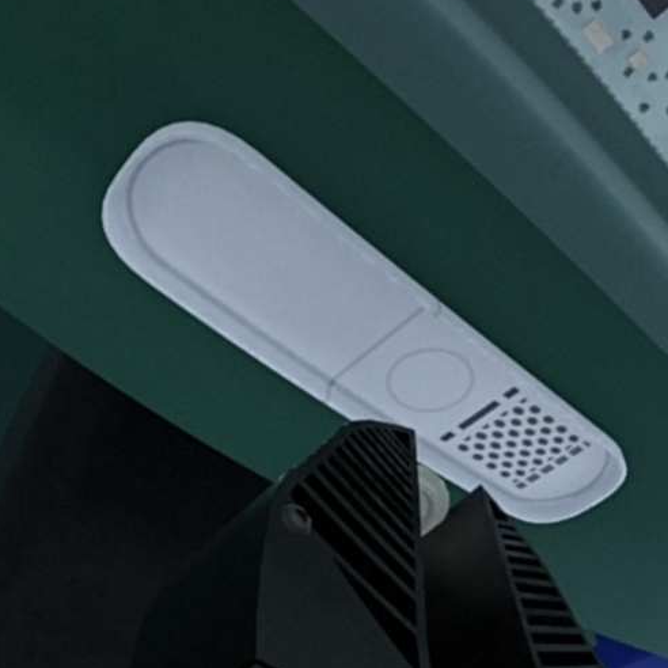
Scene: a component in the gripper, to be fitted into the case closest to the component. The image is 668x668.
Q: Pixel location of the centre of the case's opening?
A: (407, 380)
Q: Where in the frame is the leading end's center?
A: (398, 501)
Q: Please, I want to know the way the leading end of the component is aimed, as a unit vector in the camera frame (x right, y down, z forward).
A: [-0.12, -0.33, 0.94]
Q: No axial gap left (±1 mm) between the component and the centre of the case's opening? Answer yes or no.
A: No
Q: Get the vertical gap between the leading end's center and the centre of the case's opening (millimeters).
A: 35.8
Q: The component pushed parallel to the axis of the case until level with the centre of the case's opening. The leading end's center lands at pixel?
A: (392, 370)
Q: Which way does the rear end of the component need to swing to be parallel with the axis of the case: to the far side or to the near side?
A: Far side
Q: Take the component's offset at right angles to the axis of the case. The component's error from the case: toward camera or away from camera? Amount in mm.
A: Toward camera, 3.3 mm.
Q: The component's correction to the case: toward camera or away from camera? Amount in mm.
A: Away from camera, 3.3 mm.
